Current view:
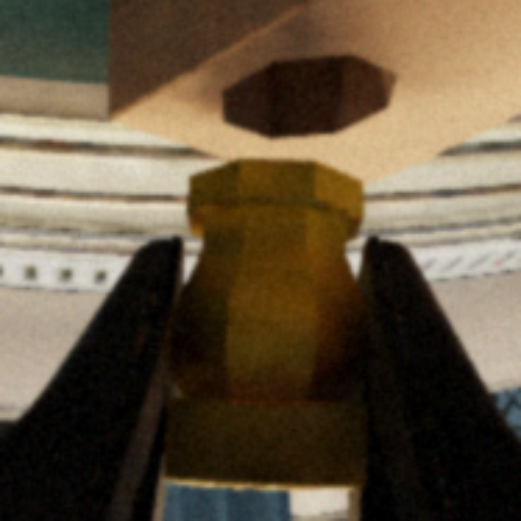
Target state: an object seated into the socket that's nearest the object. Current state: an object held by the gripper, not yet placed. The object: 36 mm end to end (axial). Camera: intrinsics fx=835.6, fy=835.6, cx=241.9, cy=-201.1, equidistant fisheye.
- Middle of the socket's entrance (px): (308, 100)
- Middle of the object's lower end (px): (275, 190)
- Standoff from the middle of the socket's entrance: 13 mm
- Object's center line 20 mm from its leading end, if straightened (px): (293, 350)
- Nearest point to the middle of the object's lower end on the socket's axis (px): (321, 191)
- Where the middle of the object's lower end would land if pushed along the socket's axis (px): (265, 98)
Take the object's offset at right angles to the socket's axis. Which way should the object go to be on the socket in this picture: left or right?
right
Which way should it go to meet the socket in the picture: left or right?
Right
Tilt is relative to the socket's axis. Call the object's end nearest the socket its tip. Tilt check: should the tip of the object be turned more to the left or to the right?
left
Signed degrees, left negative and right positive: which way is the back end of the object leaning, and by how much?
-7°
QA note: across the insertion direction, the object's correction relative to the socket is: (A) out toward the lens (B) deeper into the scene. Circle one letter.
B
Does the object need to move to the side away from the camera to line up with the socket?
Yes
